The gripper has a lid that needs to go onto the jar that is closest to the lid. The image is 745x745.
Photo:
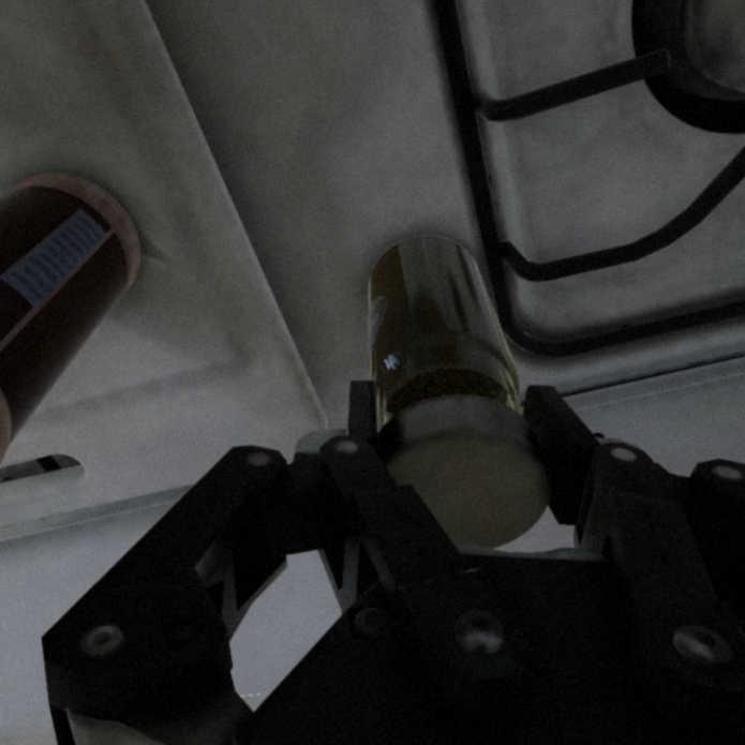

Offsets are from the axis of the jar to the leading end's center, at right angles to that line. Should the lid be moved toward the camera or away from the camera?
toward the camera

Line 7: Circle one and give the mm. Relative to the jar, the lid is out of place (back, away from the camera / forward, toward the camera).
Back, away from the camera, 4.6 mm

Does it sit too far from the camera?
Yes.
